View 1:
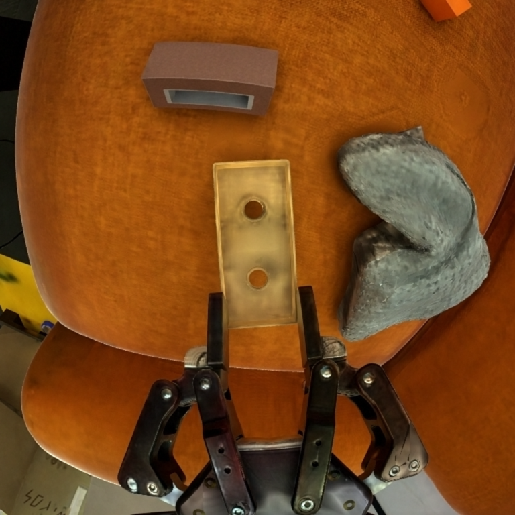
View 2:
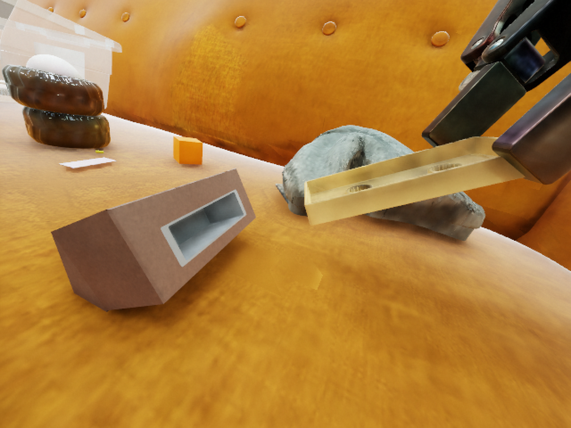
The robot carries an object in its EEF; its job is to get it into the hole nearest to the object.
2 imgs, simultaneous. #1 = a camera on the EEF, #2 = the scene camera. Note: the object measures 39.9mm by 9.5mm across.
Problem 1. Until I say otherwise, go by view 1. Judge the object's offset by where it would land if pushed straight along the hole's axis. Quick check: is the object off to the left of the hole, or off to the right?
It's off to the right.

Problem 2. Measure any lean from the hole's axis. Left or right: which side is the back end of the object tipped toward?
Right

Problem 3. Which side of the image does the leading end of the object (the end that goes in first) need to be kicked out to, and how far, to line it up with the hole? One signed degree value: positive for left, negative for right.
-9.8°

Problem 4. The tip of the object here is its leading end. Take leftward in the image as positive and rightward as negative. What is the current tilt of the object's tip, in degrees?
9.8°

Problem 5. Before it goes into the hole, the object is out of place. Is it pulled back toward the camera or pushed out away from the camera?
Pushed out

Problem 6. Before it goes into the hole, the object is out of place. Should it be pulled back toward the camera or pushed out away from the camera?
Pulled back

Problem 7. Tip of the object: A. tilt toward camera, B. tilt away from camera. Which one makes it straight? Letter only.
B
